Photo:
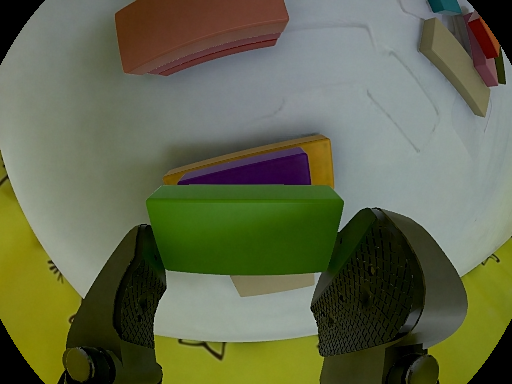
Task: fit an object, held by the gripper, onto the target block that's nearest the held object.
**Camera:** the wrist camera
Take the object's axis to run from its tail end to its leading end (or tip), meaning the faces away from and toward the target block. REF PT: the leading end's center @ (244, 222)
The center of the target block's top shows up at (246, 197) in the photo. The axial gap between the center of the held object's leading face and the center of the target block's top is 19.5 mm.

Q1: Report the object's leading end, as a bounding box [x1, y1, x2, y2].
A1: [160, 184, 331, 251]
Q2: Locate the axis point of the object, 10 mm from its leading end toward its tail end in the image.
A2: (243, 238)
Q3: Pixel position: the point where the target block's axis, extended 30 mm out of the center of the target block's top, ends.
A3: (243, 242)
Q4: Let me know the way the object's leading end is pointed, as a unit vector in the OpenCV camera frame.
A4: [-0.01, -0.39, 0.92]
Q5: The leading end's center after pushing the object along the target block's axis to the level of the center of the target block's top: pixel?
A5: (246, 196)
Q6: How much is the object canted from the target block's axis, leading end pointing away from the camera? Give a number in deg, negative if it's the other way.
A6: 3
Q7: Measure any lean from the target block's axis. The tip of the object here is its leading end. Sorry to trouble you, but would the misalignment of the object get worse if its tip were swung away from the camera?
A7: Yes
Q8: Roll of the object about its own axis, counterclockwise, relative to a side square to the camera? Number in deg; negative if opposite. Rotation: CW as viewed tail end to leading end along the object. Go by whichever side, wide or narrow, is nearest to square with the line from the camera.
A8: 4
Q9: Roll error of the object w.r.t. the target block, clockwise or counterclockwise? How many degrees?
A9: clockwise, 13 deg
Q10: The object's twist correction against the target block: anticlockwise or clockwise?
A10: The twist correction is anticlockwise.
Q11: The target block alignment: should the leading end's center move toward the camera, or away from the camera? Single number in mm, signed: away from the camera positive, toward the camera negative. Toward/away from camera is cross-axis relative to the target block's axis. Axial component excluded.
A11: 0.5
